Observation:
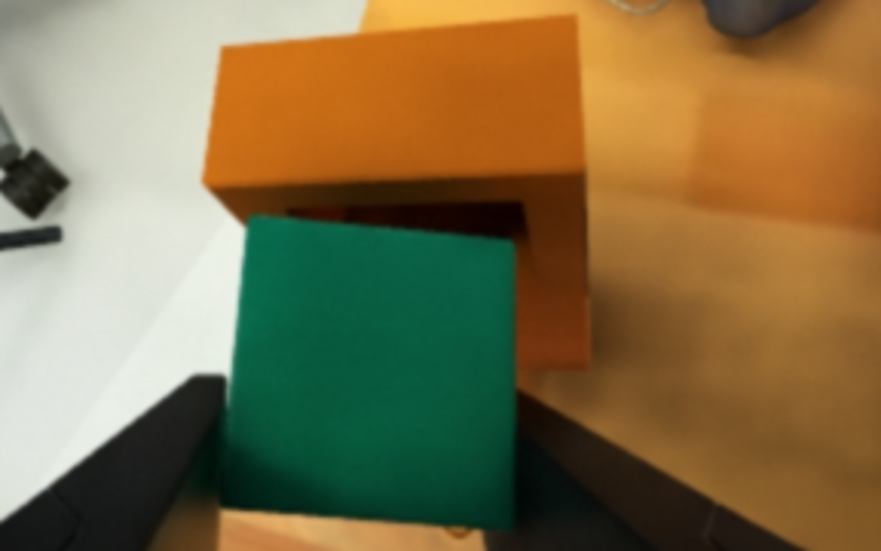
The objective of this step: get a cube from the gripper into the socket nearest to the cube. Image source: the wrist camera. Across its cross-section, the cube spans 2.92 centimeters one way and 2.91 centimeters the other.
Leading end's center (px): [363, 255]
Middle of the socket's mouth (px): [418, 245]
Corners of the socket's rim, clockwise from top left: [283, 208], [522, 200], [536, 277], [340, 278]
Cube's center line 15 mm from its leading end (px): [356, 381]
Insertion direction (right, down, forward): [0.08, -0.90, 0.42]
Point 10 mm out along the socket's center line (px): [416, 314]
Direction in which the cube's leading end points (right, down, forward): [0.08, -0.94, 0.33]
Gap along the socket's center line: 7.3 mm
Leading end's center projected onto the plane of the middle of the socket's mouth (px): [366, 200]
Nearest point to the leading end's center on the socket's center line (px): [417, 295]
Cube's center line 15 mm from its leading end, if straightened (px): [356, 379]

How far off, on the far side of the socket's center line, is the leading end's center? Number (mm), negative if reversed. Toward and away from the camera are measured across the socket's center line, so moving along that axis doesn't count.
-15.9

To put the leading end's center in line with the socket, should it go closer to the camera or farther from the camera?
Farther

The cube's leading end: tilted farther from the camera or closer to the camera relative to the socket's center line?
Closer

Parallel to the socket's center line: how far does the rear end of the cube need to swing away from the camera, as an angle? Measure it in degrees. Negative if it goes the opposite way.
-5

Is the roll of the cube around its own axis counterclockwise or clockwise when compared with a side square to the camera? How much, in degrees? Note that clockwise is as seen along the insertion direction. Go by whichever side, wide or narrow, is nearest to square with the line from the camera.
8 degrees clockwise

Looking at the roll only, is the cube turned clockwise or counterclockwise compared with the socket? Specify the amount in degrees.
22 degrees clockwise
